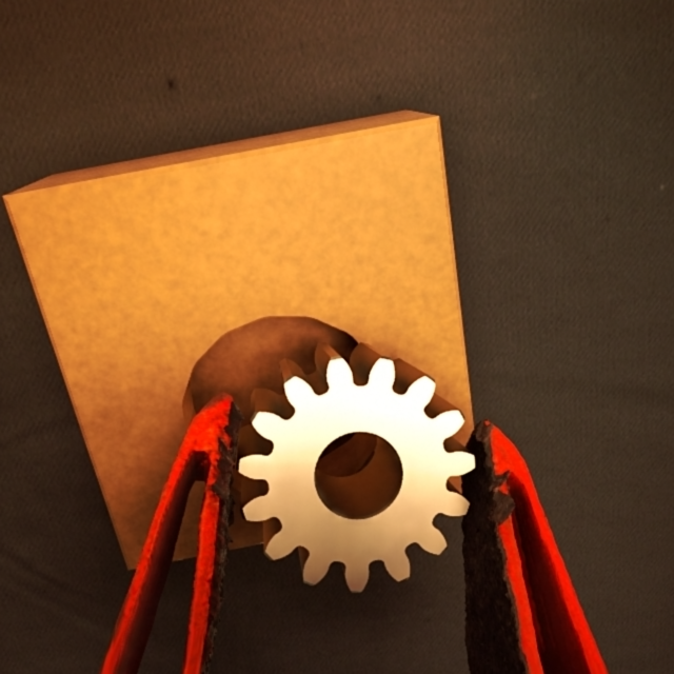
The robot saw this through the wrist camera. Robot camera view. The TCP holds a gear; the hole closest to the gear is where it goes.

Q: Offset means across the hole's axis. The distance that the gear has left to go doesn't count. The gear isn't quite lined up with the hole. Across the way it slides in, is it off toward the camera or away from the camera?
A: away
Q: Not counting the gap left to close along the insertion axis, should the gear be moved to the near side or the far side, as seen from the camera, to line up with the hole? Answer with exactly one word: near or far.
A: near
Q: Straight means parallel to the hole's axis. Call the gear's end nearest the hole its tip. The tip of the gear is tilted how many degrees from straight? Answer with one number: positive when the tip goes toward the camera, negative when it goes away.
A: -14°
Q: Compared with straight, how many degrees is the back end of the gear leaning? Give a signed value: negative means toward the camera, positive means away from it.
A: -14°
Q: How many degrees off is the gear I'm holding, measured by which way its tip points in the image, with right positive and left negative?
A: -3°
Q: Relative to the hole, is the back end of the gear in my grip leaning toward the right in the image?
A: Yes
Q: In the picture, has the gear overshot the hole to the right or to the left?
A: It has overshot to the right.
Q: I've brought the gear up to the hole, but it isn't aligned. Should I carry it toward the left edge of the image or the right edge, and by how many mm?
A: The left edge, 11 mm
